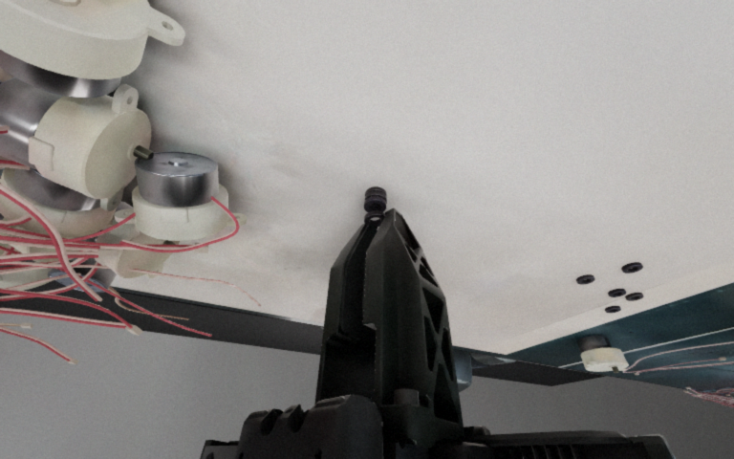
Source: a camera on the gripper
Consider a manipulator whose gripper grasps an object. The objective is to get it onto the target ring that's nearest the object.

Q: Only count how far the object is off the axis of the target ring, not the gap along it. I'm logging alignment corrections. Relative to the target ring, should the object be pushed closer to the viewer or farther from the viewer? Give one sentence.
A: It should be pushed closer to the viewer.

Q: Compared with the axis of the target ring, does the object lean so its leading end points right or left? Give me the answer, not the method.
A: left

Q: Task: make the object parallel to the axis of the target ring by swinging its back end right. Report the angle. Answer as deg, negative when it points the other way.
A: -6.1

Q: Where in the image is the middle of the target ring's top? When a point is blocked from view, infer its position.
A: [375, 207]

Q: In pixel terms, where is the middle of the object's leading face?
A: [374, 217]

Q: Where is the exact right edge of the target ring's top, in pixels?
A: [386, 207]

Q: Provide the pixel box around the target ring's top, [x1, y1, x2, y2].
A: [363, 199, 386, 214]

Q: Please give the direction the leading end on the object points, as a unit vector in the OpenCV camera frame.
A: [-0.08, -0.83, 0.55]

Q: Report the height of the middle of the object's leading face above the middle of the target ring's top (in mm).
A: 1

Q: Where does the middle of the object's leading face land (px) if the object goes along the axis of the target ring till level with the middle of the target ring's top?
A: [374, 214]
